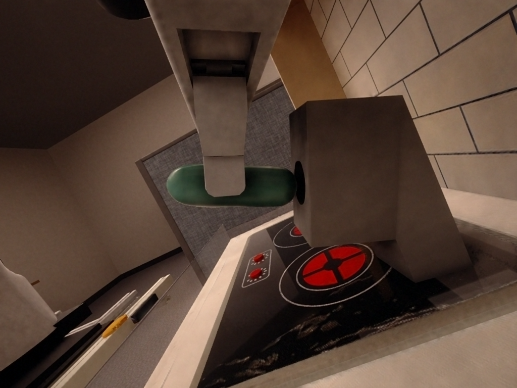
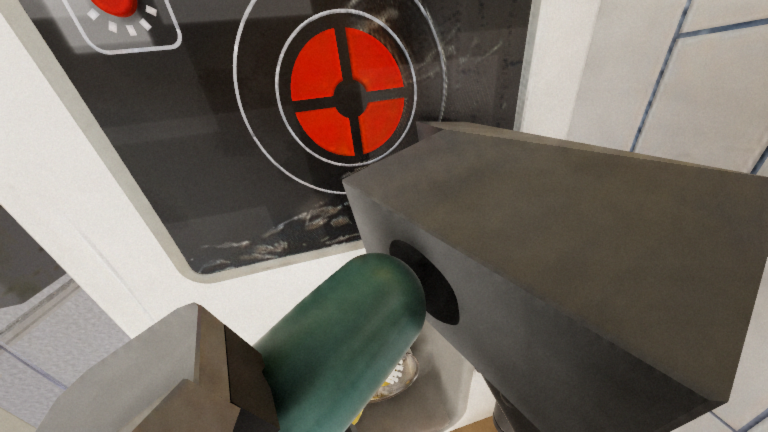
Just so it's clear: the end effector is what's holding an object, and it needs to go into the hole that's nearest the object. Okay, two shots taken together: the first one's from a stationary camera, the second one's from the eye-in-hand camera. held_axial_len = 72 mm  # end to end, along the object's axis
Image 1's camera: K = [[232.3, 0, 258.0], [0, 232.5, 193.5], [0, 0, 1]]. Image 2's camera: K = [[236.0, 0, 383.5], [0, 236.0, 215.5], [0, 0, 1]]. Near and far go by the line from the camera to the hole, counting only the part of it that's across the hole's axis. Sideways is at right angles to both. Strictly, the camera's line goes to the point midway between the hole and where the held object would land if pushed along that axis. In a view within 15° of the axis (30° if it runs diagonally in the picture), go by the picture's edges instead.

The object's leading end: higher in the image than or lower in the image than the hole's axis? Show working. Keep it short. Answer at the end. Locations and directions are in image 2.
Leading end at x=407, y=269, hole at x=421, y=283
Gap along the axis ≈ 1.1 mm
Pushed straight in, it lands at x=411, y=267
Its miss has a component of 18.9 px toward the top of the picture
Scale that way ≈ 4.05 px/mm
Offset = 18.9 / 4.05 = 4.7 mm
Final answer: Higher
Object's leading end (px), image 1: x=296, y=186
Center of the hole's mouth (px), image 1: x=299, y=182
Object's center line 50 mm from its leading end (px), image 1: x=209, y=185
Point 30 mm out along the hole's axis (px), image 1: x=246, y=186
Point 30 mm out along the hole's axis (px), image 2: x=316, y=369
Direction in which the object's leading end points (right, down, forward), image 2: [0.69, -0.59, 0.41]
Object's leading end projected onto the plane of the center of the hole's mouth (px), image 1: x=298, y=186
